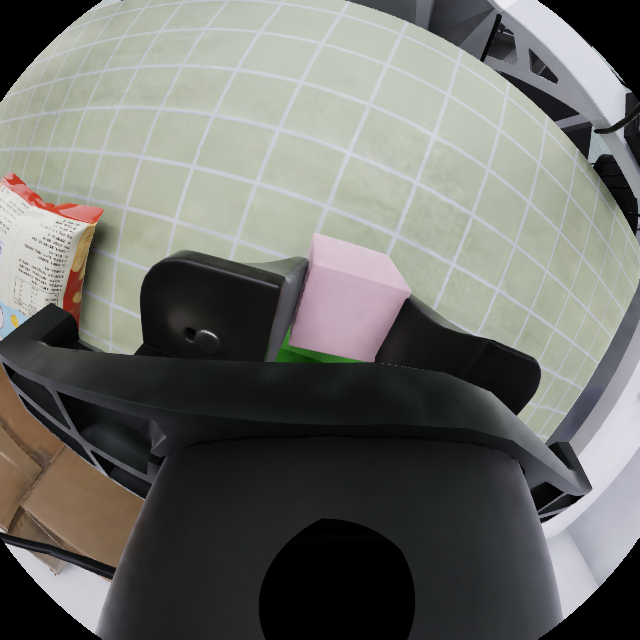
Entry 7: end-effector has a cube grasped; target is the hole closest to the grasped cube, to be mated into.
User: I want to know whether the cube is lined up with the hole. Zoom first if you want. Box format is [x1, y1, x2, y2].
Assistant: [160, 180, 430, 450]
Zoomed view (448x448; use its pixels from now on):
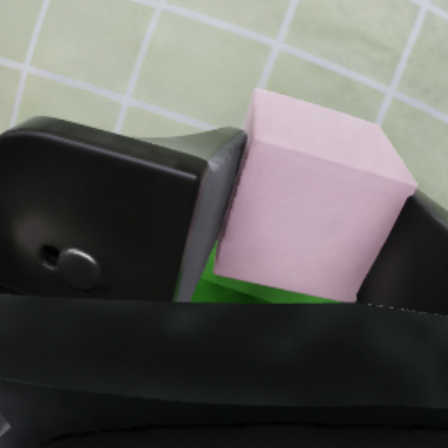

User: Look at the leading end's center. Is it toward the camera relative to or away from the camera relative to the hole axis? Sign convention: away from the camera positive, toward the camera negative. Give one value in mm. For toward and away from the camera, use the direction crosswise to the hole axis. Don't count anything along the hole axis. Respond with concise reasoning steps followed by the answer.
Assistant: Leading end at (282, 247), hole at (237, 320)
Gap along the axis ≈ 23.9 mm
Pushed straight in, it lands at (251, 321)
Its miss has a component of 4.7 px away from the camera
Scale that way ≈ 1.73 px/mm
Offset = 4.7 / 1.73 = 2.7 mm
Answer: 2.7

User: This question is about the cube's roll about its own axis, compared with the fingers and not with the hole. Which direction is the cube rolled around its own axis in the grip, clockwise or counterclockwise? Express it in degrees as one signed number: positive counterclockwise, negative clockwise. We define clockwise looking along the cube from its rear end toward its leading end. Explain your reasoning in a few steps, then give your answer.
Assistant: Across its leading end, its midline runs from (217, 232) to (343, 261)
Square in the fingers, that would run from (218, 228) to (344, 266)
So it's rolled about 6° counterclockwise
Answer: 6

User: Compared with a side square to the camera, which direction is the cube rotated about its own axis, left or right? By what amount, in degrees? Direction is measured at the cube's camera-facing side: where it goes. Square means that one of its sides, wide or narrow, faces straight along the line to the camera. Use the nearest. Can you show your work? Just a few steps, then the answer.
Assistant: Across its leading end, its midline runs from (217, 232) to (343, 261)
Square to the camera, that would run from (221, 223) to (344, 271)
So it's rolled about 15° right
Answer: Right, 15°

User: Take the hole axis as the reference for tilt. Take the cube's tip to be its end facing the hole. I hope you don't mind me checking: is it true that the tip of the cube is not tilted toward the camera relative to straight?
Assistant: Yes

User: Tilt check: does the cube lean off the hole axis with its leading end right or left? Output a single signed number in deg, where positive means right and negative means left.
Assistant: 1

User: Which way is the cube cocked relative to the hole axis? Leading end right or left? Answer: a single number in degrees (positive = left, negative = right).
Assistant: -1

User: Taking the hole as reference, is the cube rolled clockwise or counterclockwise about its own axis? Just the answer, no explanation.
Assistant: Counterclockwise

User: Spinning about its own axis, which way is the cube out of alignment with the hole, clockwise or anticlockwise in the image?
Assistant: It's out anticlockwise.

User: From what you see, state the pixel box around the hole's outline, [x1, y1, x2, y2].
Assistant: [163, 272, 303, 378]

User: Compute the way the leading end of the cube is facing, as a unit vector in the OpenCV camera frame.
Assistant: [-0.28, 0.79, 0.54]

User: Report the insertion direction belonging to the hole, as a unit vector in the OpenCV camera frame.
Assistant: [-0.36, 0.88, 0.30]

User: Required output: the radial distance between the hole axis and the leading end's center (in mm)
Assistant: 4.4 mm
